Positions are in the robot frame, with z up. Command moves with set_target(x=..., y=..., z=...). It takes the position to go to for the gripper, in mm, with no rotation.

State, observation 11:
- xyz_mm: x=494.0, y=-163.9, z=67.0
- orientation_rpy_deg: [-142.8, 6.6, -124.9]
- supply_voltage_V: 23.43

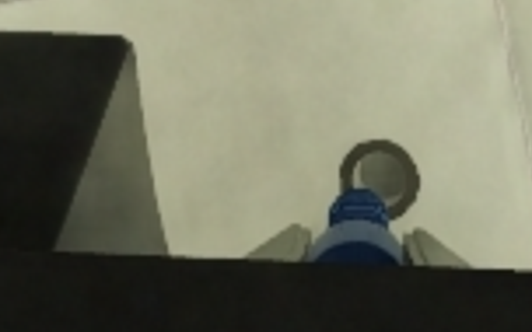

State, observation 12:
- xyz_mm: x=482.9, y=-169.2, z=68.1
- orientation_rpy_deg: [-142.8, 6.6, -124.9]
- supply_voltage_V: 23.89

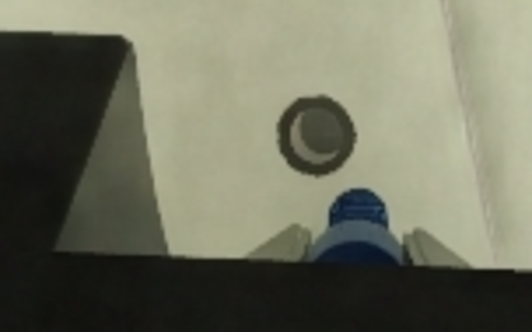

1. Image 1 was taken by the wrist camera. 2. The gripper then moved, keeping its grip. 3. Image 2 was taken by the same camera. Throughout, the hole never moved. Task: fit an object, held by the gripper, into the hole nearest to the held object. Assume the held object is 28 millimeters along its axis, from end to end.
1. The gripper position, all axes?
x=482.9, y=-169.2, z=68.1
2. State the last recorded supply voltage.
23.89 V
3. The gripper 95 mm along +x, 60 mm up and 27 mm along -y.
set_target(x=577.9, y=-196.2, z=128.1)
